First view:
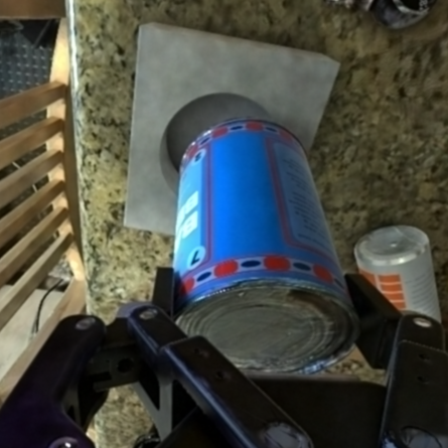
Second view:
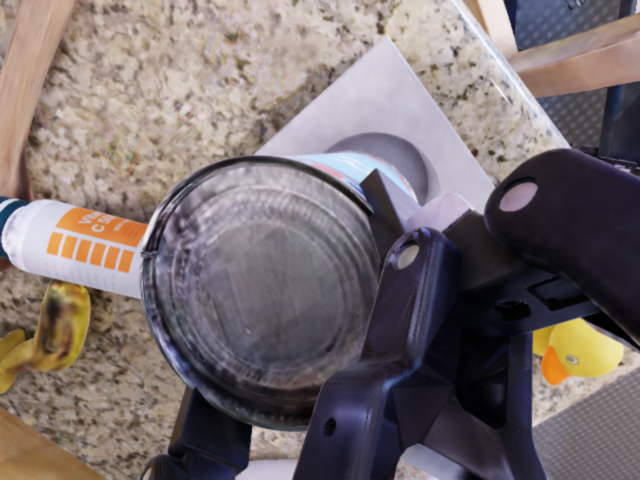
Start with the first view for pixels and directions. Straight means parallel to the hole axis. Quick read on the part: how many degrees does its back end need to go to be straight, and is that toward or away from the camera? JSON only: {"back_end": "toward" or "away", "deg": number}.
{"back_end": "toward", "deg": 14}
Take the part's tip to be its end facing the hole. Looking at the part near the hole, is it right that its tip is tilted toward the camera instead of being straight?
Yes
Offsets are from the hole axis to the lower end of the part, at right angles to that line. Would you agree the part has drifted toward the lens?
No
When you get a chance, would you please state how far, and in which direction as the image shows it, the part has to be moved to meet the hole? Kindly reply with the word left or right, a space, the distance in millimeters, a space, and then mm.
left 13 mm
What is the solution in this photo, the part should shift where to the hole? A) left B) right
A
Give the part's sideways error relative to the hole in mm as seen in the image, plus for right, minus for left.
+13 mm
